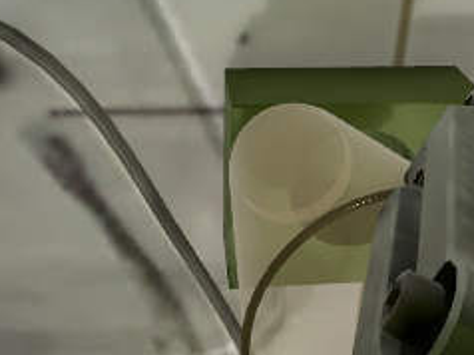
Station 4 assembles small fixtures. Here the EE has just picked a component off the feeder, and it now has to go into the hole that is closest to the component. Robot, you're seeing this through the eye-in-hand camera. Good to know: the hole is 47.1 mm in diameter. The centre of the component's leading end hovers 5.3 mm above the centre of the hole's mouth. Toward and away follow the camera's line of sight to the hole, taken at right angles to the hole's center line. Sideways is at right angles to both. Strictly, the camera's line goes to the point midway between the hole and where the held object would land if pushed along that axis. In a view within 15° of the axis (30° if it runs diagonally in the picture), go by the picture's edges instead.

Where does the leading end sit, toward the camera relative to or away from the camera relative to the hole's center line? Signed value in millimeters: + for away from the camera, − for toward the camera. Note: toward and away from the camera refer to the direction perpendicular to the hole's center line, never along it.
-24.5
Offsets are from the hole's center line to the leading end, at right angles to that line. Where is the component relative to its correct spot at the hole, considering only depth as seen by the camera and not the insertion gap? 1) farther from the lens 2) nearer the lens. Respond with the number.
2
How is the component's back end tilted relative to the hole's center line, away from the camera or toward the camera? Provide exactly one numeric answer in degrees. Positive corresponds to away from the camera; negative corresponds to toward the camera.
-3
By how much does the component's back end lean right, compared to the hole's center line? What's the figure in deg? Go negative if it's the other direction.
7
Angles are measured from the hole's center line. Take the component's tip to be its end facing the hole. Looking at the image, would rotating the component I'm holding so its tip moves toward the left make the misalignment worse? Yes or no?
Yes
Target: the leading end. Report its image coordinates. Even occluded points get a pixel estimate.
x=288, y=159
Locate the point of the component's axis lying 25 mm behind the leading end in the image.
x=308, y=191
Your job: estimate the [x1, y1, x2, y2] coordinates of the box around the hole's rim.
[290, 129, 421, 246]
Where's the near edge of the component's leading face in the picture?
x=267, y=107
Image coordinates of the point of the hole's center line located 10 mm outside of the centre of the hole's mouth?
x=363, y=205
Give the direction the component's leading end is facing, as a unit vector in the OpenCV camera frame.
[-0.22, -0.35, 0.91]
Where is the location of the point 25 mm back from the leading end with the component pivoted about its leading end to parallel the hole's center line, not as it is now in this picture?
x=301, y=198
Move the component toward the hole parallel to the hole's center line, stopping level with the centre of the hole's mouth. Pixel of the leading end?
x=286, y=151
